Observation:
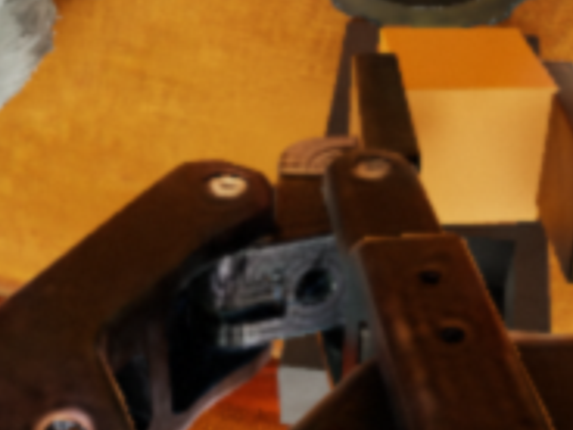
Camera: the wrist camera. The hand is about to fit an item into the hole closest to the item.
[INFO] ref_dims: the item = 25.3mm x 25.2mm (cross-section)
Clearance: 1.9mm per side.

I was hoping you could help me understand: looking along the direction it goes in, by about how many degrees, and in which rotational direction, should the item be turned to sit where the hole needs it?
13° clockwise

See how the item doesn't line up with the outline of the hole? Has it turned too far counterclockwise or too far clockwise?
counterclockwise

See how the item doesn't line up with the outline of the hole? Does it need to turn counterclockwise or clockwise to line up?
clockwise

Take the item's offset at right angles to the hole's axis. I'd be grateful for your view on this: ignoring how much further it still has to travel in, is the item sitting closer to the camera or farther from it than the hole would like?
farther

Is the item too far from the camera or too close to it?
Too far from the camera, by 6.0 mm.

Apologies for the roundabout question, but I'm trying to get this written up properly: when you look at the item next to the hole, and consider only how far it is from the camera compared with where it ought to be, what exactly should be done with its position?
Move it closer to the camera

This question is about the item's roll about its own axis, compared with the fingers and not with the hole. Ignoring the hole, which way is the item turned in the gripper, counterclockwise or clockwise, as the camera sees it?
It's turned counterclockwise in the gripper.

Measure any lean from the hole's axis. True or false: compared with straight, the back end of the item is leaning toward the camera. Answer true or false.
false

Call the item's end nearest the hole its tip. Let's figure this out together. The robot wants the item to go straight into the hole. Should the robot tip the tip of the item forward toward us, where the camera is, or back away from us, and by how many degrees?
Back away from us, 15 degrees.

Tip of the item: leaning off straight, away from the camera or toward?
Toward
